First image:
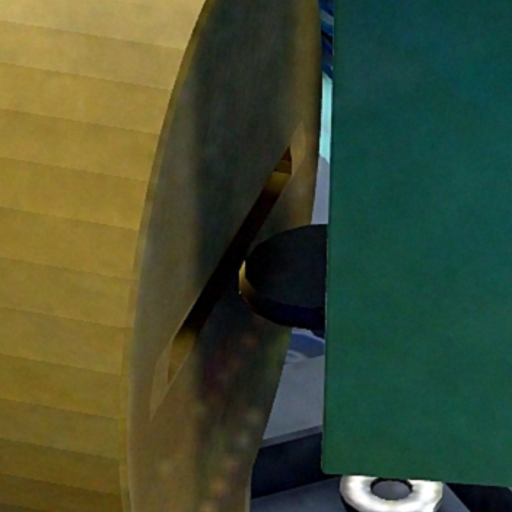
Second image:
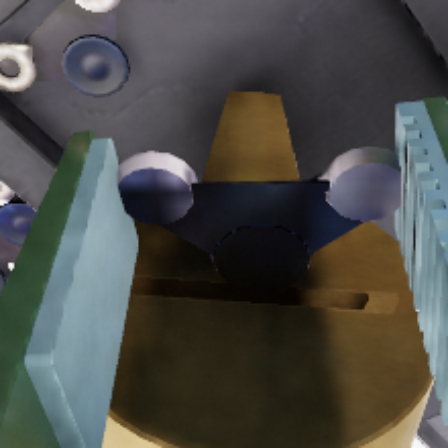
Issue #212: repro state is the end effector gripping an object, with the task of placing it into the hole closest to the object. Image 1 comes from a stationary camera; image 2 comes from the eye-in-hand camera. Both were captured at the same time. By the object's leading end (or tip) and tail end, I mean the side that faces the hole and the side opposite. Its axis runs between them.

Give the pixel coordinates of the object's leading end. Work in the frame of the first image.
(239, 270)
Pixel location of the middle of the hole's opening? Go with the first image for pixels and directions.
(233, 255)
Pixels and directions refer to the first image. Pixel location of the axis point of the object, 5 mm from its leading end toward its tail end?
(287, 273)
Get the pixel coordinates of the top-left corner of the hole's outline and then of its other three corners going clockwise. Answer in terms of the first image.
(292, 138), (291, 174), (167, 386), (168, 348)
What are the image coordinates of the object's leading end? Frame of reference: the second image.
(262, 288)
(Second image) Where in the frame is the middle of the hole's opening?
(248, 293)
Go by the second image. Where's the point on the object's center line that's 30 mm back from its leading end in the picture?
(260, 159)
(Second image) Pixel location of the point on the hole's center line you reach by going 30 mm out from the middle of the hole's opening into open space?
(260, 157)
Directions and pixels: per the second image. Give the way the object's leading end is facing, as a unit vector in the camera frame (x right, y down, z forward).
[0.05, 0.75, 0.65]
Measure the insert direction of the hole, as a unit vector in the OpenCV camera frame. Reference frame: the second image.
[-0.04, 0.80, 0.60]
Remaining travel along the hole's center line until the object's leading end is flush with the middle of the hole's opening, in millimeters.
1 mm
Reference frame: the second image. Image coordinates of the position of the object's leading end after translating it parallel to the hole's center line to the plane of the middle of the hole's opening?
(261, 293)
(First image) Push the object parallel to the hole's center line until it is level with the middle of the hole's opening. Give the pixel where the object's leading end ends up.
(226, 268)
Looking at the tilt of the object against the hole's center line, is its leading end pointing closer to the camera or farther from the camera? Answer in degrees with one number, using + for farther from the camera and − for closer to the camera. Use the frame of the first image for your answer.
-1.9
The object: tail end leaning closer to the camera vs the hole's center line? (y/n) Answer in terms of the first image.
No
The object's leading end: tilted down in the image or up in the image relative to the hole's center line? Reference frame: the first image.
Down
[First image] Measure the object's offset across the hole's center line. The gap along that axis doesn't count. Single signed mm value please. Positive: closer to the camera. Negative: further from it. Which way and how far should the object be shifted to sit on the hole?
-2
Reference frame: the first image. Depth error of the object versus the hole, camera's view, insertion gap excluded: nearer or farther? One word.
nearer
